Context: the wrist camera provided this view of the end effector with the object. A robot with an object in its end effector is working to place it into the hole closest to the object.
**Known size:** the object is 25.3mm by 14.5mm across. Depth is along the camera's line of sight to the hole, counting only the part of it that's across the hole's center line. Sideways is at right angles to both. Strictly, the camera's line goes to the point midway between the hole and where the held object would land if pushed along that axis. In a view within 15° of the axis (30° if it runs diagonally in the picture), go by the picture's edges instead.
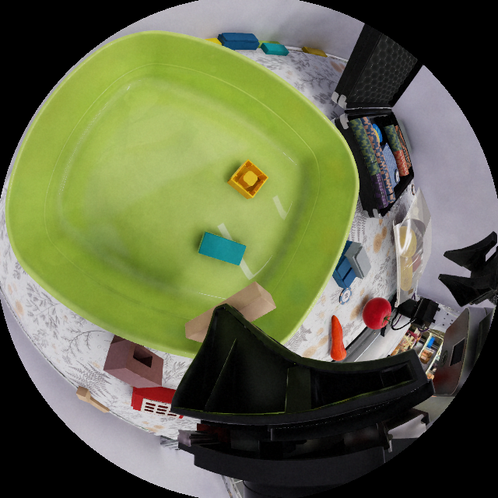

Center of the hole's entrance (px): (143, 356)
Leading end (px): (195, 334)
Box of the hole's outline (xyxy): [132, 344, 152, 368]
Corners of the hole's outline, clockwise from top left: (135, 344), (152, 356), (151, 368), (132, 357)
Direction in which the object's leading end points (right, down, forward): [-0.81, 0.56, 0.17]
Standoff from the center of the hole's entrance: 79.6 mm
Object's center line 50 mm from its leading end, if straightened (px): (246, 315)
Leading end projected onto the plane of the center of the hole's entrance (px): (138, 350)
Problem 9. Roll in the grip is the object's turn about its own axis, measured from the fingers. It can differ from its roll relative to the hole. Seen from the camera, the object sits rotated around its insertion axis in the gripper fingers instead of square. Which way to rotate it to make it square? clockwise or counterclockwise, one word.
clockwise
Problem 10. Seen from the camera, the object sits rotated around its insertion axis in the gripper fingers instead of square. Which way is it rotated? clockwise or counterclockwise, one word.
counterclockwise
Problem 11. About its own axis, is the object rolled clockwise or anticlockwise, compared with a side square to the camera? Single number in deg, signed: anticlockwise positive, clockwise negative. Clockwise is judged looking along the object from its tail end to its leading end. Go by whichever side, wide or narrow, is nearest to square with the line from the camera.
-33
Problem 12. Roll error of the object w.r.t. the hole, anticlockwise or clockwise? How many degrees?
Anticlockwise, 11°
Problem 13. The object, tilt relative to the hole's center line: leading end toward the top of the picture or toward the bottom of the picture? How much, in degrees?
Down, 6°
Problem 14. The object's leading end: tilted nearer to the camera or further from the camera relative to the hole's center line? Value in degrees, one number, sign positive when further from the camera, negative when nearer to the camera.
11
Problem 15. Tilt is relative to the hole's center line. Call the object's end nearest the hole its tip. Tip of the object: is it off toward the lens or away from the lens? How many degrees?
Away from the lens, 11°
